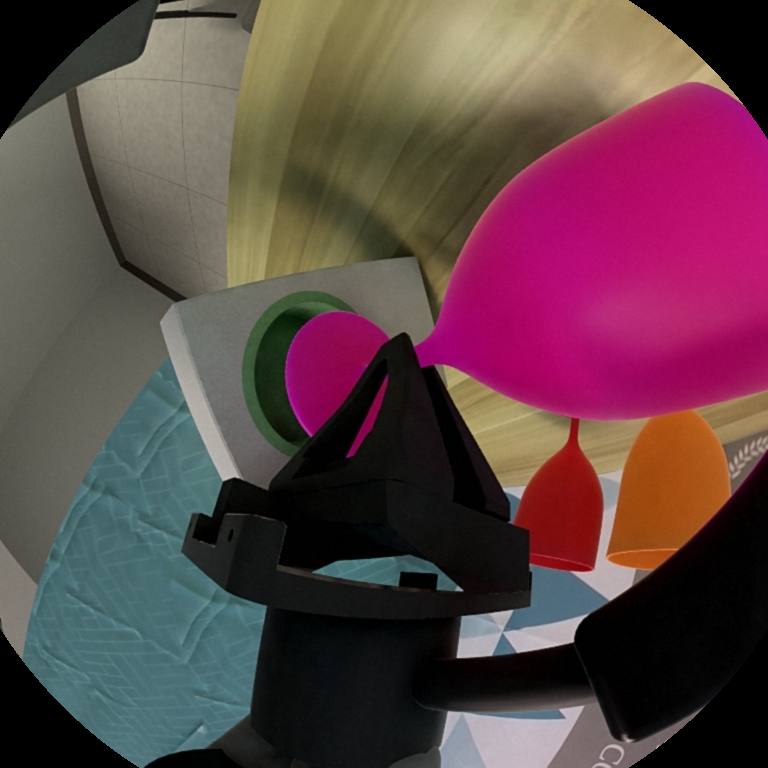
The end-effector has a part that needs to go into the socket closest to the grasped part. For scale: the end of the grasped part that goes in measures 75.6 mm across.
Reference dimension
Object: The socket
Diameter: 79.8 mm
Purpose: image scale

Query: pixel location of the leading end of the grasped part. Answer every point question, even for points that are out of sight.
(354, 382)
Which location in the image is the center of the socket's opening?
(322, 375)
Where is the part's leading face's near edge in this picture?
(285, 388)
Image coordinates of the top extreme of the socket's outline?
(319, 302)
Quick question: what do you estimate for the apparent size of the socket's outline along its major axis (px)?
149 px
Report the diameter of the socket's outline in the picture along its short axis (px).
118 px
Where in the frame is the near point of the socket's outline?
(254, 378)
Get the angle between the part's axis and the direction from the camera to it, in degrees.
39°
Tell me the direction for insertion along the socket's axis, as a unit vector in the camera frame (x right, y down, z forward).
[-0.75, 0.02, 0.66]
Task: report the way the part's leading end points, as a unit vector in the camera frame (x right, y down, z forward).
[-0.65, 0.24, 0.72]
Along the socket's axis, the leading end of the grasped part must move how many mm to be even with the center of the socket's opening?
20.3 mm
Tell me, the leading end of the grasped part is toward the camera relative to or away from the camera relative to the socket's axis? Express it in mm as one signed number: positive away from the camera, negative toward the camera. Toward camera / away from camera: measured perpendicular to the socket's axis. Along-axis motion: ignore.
4.8
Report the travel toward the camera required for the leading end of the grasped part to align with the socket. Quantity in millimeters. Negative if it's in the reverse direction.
4.8
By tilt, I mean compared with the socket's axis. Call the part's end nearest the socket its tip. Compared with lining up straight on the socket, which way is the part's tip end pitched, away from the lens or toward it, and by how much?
Away from the lens, 6°
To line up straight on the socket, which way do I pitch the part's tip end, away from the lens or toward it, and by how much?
Toward the lens, 6°
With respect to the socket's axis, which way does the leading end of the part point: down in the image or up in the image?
Down
